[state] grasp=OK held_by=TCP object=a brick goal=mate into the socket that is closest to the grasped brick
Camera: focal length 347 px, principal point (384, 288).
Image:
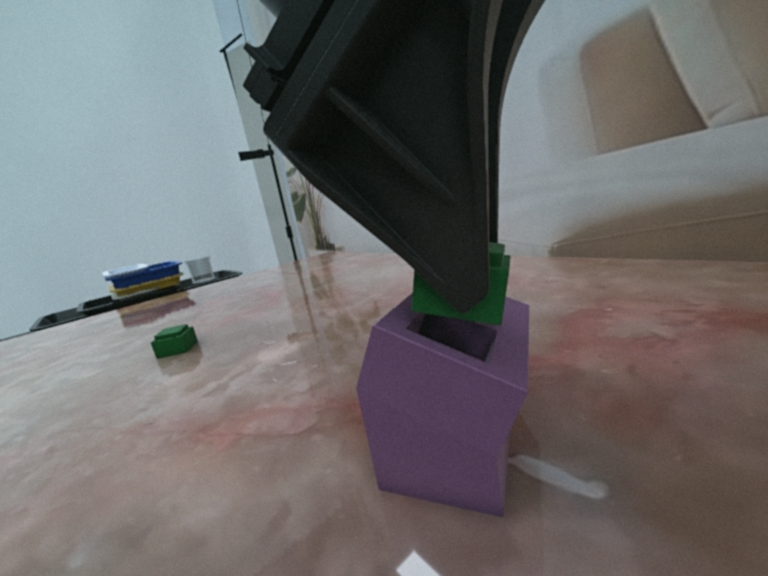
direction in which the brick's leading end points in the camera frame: [-0.04, 0.96, 0.27]

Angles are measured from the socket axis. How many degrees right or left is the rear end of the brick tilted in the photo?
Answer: 13° left.

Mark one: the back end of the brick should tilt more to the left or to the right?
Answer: right

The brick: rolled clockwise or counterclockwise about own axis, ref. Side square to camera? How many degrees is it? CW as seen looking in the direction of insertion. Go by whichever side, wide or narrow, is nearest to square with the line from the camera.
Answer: clockwise, 6 degrees
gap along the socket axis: 11.5 mm
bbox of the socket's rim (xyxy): [405, 304, 497, 363]
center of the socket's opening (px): (454, 329)
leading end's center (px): (460, 305)

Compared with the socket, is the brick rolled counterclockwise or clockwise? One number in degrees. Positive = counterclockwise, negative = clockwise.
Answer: 2

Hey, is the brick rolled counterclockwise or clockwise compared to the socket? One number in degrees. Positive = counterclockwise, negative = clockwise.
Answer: 2
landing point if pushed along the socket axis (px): (451, 330)
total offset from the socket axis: 1.8 mm
